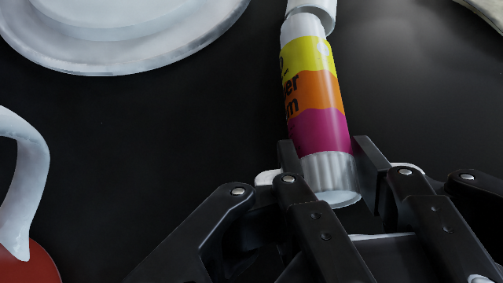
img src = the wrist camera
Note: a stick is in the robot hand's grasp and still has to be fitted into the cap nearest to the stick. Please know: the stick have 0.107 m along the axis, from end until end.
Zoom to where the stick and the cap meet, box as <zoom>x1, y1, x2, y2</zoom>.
<zoom>180, 0, 400, 220</zoom>
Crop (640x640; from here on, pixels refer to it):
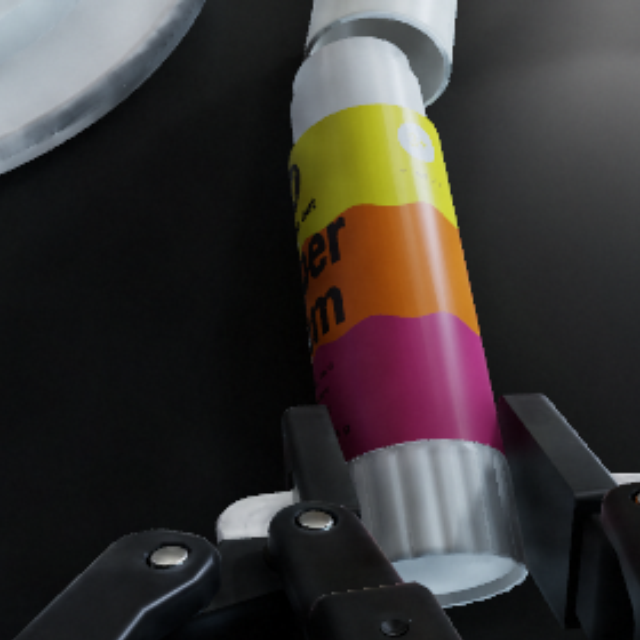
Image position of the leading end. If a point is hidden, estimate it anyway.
(351, 80)
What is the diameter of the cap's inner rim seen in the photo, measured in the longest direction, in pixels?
137 px
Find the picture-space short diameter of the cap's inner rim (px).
100 px
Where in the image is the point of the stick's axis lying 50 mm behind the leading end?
(384, 282)
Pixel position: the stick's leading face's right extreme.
(409, 77)
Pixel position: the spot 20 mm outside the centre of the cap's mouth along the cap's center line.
(365, 145)
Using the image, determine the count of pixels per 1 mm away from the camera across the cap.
3.6
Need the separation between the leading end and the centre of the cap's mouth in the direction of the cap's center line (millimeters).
4 mm
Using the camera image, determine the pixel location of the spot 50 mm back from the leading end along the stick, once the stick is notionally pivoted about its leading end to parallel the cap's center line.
(320, 286)
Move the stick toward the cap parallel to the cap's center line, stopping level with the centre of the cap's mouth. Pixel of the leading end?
(353, 64)
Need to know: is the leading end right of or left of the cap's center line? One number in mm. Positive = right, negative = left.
-5
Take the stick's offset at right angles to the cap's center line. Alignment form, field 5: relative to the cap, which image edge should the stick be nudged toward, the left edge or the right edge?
Right edge
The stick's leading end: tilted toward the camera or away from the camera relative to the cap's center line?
away
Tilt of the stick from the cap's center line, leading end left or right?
left
